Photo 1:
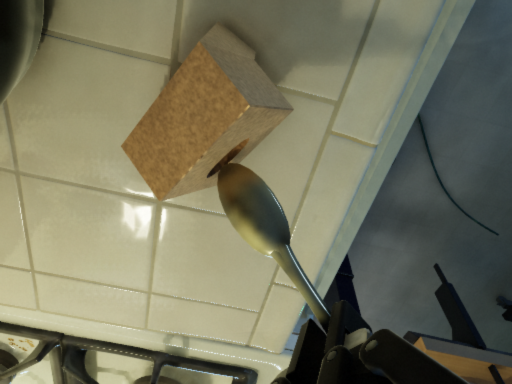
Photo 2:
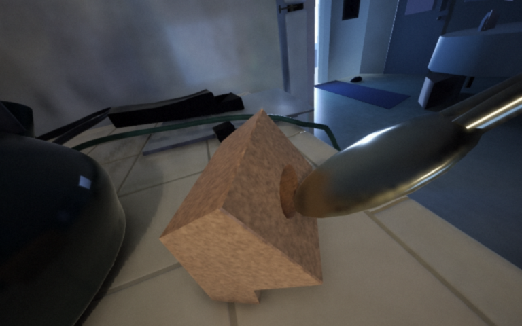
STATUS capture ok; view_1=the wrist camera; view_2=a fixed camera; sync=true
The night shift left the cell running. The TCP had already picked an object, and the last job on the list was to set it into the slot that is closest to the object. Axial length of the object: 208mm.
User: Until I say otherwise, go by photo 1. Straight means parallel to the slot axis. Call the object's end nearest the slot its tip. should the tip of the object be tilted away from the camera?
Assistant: no
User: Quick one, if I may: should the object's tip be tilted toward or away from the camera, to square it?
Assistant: Toward
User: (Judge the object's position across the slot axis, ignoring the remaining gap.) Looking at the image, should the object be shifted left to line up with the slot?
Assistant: No
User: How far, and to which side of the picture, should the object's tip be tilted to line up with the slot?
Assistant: 2° to the left
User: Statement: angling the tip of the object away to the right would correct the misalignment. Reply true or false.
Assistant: false
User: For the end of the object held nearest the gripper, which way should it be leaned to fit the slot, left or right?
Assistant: right
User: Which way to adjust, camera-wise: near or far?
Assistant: Near.
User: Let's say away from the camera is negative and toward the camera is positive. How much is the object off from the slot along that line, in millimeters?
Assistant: -5.7 mm
